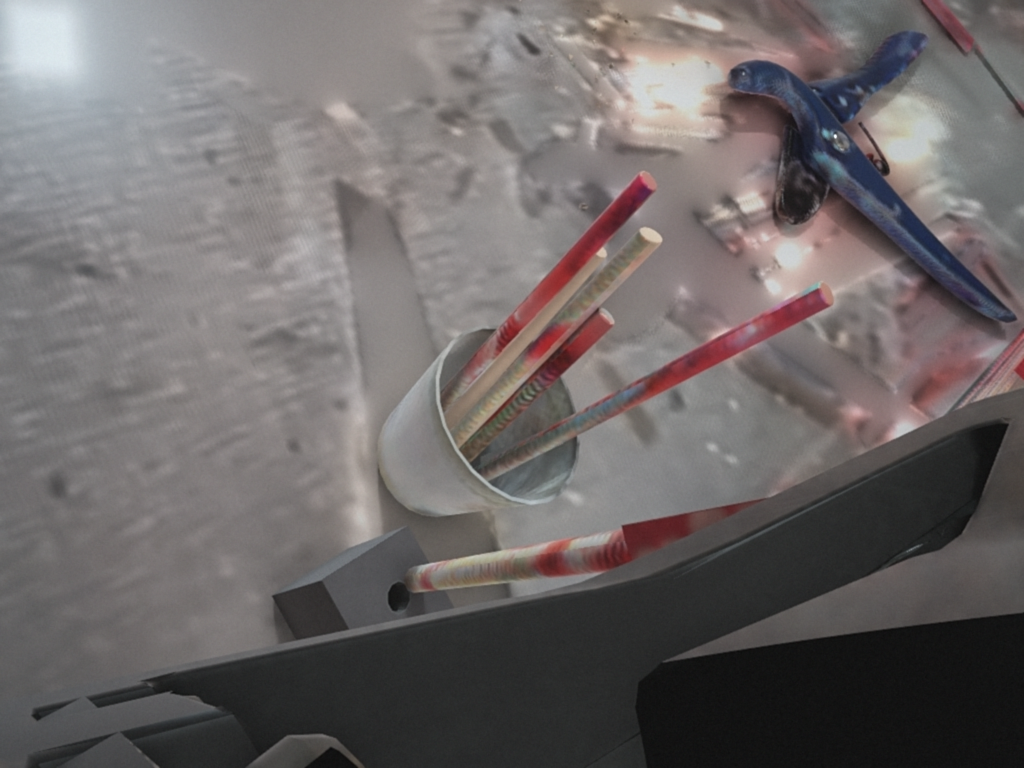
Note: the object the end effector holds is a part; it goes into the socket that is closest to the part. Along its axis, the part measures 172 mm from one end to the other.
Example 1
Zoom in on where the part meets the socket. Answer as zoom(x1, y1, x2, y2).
zoom(360, 530, 460, 630)
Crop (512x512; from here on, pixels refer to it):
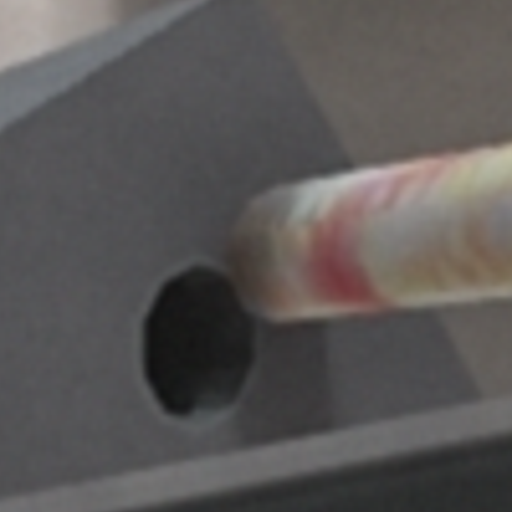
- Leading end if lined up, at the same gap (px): [204, 342]
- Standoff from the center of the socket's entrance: 0.7 mm
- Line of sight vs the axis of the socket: 22°
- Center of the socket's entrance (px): [198, 343]
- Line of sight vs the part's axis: 21°
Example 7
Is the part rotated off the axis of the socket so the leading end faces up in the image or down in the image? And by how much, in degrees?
Up, 2°
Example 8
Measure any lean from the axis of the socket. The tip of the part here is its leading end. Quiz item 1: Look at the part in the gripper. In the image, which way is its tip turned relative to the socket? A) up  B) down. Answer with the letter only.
A
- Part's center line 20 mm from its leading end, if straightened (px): [465, 208]
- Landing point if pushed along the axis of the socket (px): [265, 255]
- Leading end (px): [271, 254]
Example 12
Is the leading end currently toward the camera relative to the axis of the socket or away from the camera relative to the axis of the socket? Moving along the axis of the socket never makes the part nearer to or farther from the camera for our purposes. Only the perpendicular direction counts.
Away
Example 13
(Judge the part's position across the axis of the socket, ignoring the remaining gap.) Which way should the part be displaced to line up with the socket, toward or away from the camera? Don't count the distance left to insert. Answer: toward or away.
toward
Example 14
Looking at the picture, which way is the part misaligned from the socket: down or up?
Up
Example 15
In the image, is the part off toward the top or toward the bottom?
Top
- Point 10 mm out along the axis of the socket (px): [288, 325]
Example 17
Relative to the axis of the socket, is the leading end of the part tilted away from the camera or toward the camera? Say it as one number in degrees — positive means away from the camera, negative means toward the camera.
2
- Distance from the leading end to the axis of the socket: 4.8 mm
